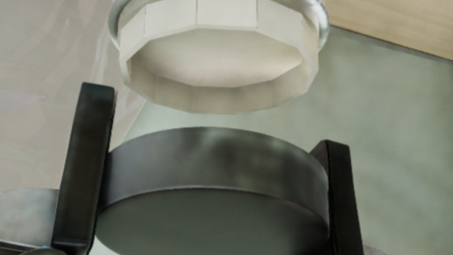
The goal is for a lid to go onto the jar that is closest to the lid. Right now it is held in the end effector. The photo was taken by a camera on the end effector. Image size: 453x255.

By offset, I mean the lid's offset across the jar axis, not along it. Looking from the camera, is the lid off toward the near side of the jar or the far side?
Far side
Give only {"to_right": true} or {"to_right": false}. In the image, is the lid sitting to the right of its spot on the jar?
{"to_right": false}
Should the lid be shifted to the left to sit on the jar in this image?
No
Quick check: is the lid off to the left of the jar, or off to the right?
It's off to the left.
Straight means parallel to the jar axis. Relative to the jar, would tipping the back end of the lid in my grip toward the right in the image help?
Yes
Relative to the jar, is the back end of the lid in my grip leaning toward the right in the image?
No
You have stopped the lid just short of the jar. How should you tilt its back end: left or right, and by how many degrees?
Right, 2°
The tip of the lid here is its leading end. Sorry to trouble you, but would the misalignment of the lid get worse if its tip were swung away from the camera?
Yes
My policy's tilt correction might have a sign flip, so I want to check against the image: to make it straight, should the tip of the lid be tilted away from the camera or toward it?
The tip should be tilted toward the camera.
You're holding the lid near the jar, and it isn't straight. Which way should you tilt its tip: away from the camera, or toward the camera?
toward
